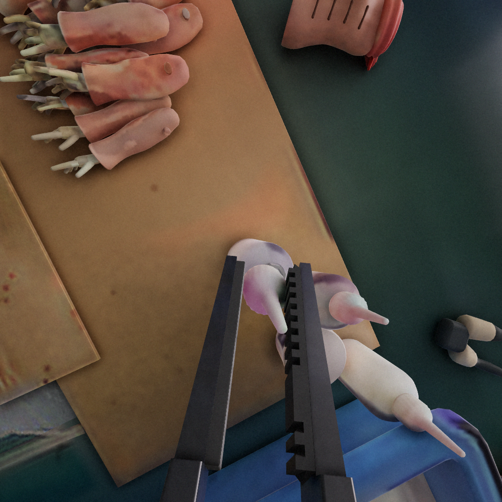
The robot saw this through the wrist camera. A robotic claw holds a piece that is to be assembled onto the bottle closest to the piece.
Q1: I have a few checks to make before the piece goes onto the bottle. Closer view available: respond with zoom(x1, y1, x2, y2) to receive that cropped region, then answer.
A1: zoom(180, 220, 310, 350)
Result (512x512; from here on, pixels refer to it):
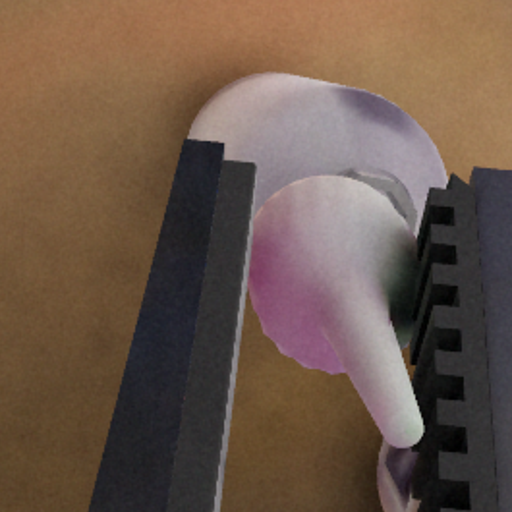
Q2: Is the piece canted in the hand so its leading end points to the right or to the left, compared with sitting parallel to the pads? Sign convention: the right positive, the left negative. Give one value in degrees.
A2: -7.5
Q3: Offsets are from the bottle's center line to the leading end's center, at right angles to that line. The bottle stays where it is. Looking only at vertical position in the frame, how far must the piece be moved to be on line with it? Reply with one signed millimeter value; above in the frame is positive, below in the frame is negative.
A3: -1.8 mm
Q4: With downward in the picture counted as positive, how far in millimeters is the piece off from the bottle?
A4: -1.8 mm
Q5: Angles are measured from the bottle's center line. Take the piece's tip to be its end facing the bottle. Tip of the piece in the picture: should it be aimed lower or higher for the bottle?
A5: lower
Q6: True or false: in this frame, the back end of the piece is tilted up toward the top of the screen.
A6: False
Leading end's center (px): (324, 252)
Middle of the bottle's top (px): (369, 223)
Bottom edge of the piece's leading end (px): (322, 331)
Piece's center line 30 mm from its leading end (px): (383, 395)
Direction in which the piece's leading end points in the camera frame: [-0.10, -0.21, 0.97]
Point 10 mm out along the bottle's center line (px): (385, 237)
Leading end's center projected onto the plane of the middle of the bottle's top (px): (292, 210)
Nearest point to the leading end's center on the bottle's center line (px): (422, 268)
